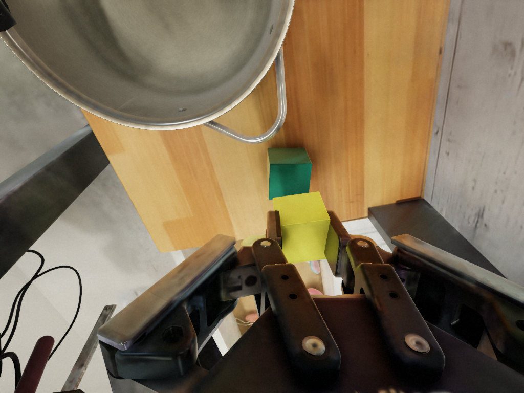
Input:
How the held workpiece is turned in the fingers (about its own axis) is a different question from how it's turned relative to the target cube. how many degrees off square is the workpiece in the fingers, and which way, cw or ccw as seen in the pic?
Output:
9° ccw
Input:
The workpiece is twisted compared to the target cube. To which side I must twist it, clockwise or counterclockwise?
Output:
Clockwise
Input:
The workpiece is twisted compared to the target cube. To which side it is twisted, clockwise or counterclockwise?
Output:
Counterclockwise
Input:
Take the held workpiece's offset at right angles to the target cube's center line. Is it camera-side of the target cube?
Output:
No.
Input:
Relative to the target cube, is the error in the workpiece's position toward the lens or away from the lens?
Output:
Away from the lens
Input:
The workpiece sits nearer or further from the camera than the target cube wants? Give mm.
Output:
Further, 7.6 mm.
